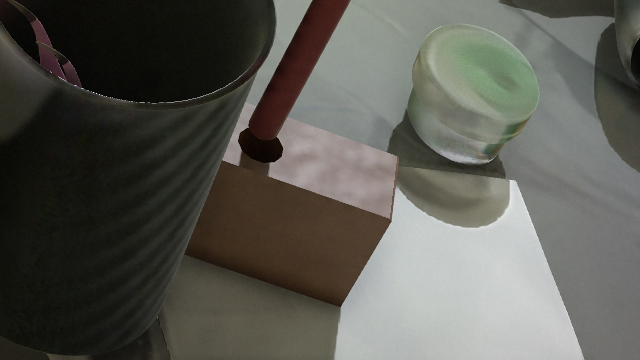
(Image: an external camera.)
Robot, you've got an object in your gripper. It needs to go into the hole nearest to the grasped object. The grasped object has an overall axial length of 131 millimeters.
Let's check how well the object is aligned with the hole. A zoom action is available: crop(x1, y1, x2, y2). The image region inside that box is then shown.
crop(180, 40, 340, 200)
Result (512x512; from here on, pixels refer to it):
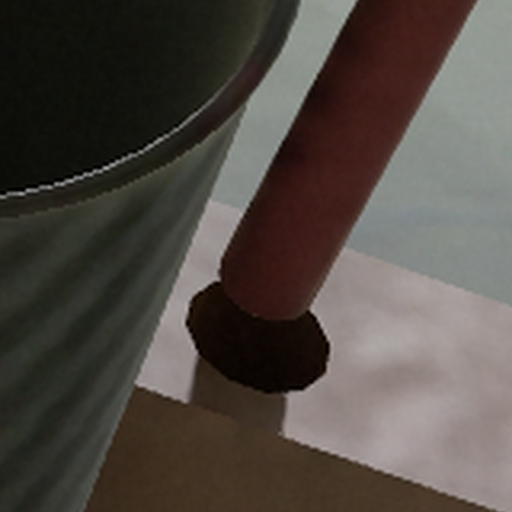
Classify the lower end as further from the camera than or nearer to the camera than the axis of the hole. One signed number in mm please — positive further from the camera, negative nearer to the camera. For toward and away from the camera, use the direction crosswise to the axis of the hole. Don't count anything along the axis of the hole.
4.0
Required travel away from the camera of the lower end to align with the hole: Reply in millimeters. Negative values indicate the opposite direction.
-4.0
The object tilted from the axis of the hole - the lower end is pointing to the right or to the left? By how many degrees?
Left, 1 degree
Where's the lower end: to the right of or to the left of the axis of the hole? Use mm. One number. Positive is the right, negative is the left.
-1.5
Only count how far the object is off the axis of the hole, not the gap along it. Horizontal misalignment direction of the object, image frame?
left
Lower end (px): (261, 290)
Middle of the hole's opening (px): (258, 335)
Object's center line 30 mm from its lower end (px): (387, 55)
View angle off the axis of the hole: 47 degrees
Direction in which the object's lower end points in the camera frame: [-0.37, 0.63, 0.68]
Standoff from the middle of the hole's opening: 1.2 mm
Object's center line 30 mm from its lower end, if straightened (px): (380, 49)
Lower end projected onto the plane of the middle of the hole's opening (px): (256, 299)
